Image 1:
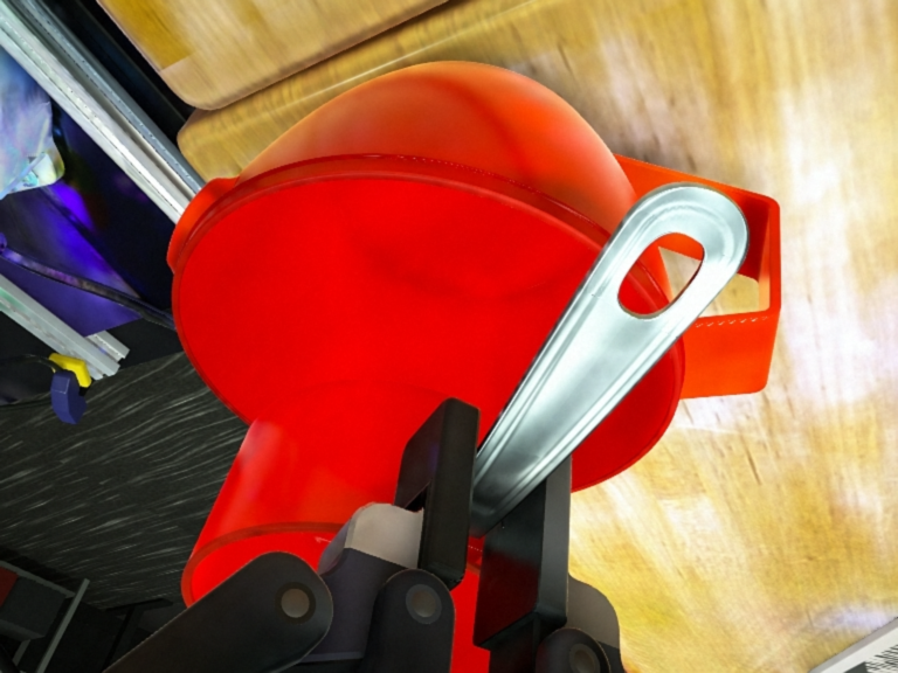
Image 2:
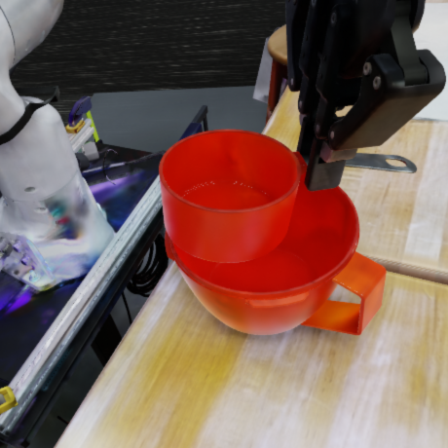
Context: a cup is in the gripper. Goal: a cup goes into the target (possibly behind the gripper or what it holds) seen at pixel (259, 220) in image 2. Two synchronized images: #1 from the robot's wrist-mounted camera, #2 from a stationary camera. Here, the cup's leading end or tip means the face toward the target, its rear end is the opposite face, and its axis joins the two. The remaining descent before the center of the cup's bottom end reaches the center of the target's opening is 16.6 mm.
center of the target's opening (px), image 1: (418, 379)
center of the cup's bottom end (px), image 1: (393, 479)
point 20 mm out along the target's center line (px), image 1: (402, 441)
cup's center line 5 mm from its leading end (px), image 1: (390, 494)
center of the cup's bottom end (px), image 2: (225, 219)
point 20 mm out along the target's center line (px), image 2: (259, 200)
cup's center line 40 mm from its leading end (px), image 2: (228, 172)
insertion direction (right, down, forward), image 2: [0.17, 0.63, 0.75]
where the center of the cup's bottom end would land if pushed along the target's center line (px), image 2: (227, 236)
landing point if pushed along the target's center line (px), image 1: (405, 431)
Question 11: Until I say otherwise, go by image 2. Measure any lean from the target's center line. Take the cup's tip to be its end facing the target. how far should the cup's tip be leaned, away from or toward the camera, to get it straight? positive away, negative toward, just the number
+2°
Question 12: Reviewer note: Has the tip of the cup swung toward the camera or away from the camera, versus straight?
The tip has swung 2° toward the camera.
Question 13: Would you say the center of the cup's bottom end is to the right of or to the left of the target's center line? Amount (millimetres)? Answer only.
left, 24.3 mm
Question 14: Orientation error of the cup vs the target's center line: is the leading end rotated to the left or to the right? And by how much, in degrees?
left, 7°
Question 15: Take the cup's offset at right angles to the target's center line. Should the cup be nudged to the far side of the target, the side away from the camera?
Yes
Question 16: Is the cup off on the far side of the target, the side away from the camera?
No
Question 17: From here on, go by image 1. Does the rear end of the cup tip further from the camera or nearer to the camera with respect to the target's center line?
nearer
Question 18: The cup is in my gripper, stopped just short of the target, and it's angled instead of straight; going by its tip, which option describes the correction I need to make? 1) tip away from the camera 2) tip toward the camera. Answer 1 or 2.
2
